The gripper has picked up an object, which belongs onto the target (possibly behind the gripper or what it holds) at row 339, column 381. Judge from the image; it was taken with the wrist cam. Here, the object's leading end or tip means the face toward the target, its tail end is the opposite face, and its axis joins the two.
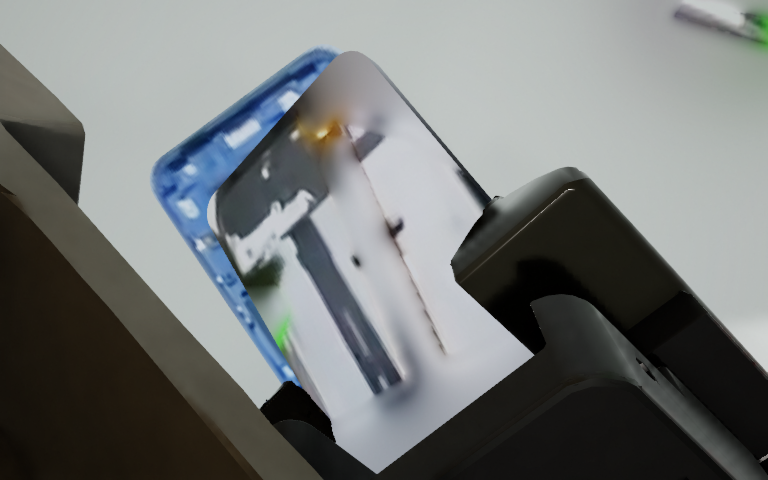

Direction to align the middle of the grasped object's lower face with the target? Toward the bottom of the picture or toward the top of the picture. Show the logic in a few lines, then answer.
Leading end at [418, 331], target at [381, 339]
Gap along the axis ≈ 23.0 mm
Pushed straight on, it lands at [430, 310]
Its miss has a component of 31.7 px toward the top of the picture
Scale that way ≈ 3.17 px/mm
Offset = 31.7 / 3.17 = 10.0 mm
Answer: down

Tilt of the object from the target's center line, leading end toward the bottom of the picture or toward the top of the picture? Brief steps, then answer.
Leading end at [418, 331]
10 mm back along its center line: [402, 333]
If it were straight, that would be at [411, 341]
The difference has a component of 6.6 px toward the top of the picture
At about 3.85 px/mm, that's 6.6 / 3.85 = 1.7 mm
Its tail end leans asin(1.7 / 10) = 10° that way, so its leading end points toward the bottom of the picture
Answer: down

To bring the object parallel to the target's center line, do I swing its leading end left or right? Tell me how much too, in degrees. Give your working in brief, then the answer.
Leading end at [418, 331]
10 mm back along its center line: [402, 333]
If it were straight, that would be at [411, 341]
The difference has a component of 9.4 px left
At about 3.91 px/mm, that's 9.4 / 3.91 = 2.4 mm
Its tail end leans asin(2.4 / 10) = 14° that way, so its leading end points right
Answer: left, 14°

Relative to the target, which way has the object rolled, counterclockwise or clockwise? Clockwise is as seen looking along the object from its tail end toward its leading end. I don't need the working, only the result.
counterclockwise

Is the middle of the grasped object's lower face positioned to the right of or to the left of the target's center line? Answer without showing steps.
right

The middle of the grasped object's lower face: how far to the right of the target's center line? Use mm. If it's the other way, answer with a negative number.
+15.3

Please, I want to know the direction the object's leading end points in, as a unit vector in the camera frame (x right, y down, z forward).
[0.44, 0.06, 0.89]

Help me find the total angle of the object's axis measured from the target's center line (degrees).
17°
